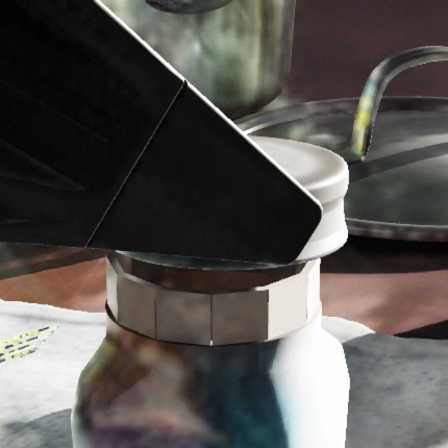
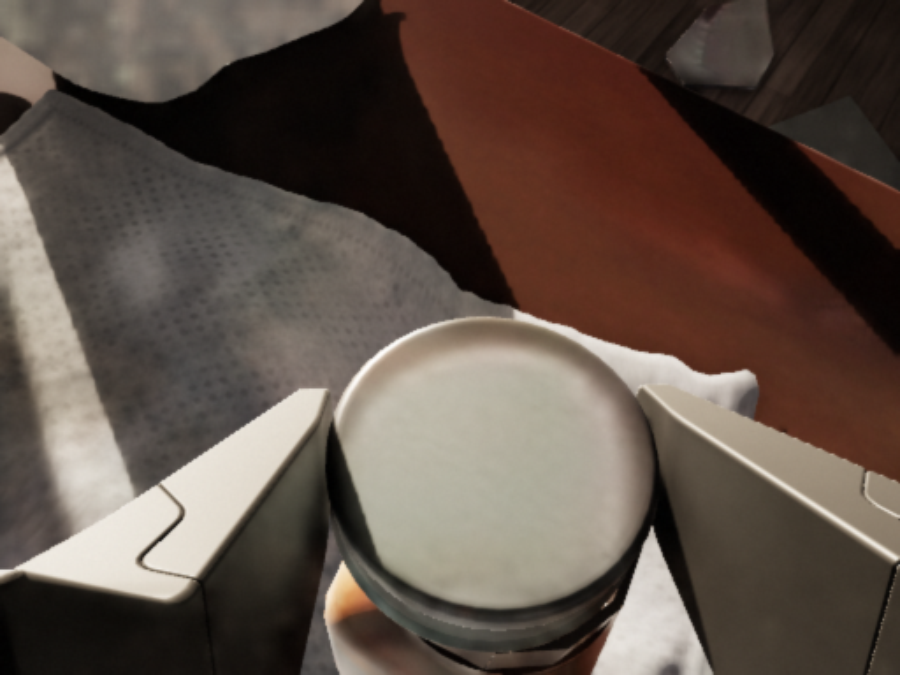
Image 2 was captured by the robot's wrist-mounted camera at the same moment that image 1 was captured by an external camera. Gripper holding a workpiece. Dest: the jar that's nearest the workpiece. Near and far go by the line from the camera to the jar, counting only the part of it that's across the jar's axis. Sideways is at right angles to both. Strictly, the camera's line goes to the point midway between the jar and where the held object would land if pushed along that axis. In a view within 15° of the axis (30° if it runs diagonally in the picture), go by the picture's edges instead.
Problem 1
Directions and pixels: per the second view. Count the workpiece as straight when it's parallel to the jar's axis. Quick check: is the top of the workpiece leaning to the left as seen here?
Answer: Yes.
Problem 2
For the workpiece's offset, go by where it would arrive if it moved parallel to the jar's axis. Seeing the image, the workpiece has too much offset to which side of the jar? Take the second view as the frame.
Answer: The left
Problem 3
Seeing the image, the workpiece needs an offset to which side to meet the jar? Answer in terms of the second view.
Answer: The right
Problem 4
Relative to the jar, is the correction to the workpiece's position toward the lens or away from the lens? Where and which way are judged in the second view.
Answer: Toward the lens
